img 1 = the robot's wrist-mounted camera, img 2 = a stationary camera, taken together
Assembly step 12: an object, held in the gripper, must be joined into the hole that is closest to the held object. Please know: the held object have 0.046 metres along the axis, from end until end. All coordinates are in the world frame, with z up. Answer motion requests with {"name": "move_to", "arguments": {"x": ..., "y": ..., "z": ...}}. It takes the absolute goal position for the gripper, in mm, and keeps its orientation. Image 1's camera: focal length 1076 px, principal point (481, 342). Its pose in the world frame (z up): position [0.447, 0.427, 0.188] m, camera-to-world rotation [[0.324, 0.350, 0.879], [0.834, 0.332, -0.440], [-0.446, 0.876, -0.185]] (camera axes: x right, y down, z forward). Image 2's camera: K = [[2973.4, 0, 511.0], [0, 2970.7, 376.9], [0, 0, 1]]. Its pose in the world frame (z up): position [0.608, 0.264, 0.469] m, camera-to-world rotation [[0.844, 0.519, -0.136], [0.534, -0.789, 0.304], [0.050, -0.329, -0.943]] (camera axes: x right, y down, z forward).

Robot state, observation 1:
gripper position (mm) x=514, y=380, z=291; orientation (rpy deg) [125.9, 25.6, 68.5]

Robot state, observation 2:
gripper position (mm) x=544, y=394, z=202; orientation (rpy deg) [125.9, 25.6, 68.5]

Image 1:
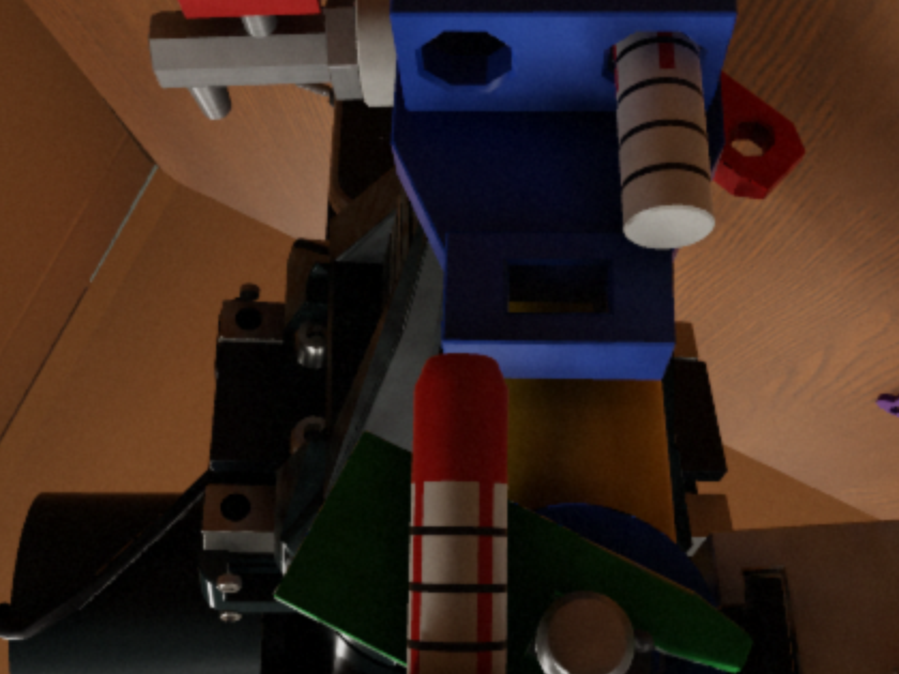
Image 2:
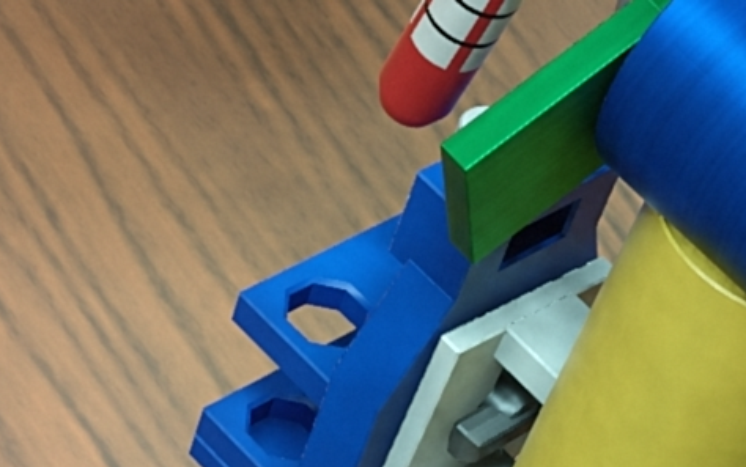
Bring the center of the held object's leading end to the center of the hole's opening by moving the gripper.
{"name": "move_to", "arguments": {"x": 544, "y": 378, "z": 172}}

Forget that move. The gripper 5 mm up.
{"name": "move_to", "arguments": {"x": 544, "y": 394, "z": 207}}

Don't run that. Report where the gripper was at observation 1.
x=514, y=380, z=291
